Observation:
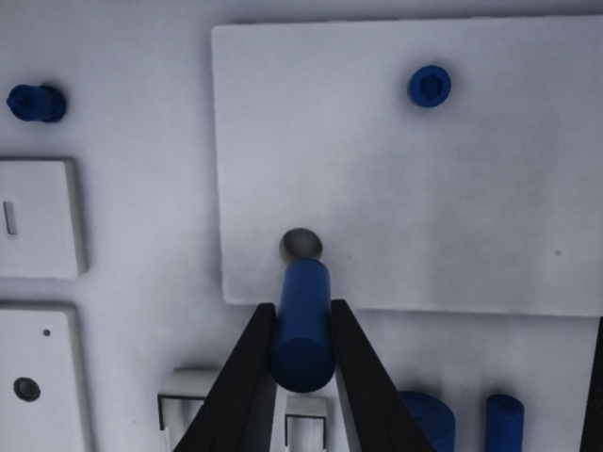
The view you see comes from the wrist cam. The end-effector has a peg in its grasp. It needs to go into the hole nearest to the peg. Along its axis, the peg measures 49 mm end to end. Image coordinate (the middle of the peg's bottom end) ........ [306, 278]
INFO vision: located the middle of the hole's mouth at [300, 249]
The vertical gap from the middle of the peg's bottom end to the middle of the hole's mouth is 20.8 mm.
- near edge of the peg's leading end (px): [313, 258]
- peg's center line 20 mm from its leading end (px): [305, 307]
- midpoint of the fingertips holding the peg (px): [298, 312]
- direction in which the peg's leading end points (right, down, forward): [0.04, -0.33, 0.94]
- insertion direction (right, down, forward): [0.10, -0.22, 0.97]
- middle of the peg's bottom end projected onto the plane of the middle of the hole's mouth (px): [311, 260]
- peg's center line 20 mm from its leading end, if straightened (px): [301, 301]

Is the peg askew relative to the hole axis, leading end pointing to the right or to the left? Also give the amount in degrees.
5° left

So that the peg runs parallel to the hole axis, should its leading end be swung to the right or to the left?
right

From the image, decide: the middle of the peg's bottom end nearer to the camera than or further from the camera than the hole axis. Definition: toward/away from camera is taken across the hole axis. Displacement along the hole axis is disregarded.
further

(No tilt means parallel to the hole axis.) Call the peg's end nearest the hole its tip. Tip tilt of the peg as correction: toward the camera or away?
As correction, the tip should be tilted 5° away from the camera.

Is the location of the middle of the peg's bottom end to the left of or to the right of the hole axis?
right

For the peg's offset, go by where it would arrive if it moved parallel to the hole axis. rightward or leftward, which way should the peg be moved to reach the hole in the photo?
leftward
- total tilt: 7°
